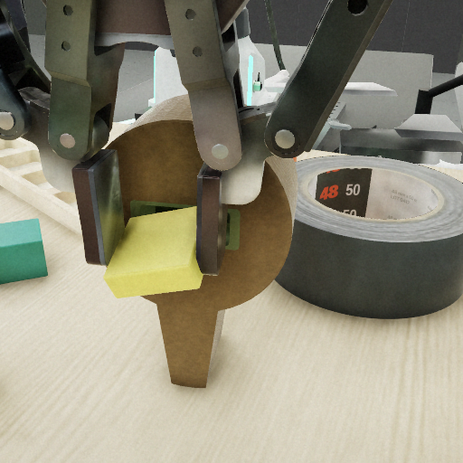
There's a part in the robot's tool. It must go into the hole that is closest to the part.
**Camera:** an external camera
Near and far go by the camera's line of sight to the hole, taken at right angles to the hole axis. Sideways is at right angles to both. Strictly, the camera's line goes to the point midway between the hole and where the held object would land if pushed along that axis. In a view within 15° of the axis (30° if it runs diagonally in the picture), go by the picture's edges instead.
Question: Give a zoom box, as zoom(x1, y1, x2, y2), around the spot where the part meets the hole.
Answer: zoom(60, 120, 280, 340)
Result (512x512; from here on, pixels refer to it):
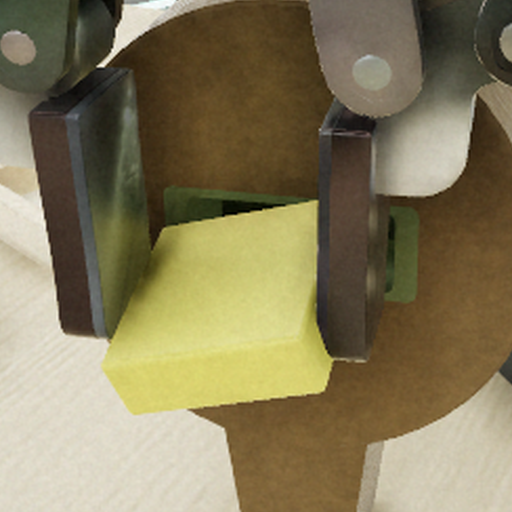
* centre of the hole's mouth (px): (290,244)
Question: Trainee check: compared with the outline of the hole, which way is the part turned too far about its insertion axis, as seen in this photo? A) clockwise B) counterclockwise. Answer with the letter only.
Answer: B
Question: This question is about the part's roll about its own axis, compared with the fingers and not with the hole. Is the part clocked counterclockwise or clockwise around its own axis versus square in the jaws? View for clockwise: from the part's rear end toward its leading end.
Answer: counterclockwise
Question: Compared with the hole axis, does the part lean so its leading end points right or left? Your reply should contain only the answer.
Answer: left
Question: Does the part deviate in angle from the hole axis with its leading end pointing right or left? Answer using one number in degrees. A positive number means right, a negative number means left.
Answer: -7
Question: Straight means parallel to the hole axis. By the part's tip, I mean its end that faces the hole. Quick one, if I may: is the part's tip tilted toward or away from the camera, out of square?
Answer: Toward
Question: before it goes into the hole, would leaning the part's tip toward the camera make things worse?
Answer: yes
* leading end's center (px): (262,236)
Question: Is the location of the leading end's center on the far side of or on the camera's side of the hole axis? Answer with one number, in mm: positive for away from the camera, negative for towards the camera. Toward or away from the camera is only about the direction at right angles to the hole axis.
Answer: -2
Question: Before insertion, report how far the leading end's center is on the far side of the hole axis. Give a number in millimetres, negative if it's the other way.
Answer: -2
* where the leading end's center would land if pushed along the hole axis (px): (269,222)
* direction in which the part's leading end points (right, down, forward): [0.15, -0.65, 0.75]
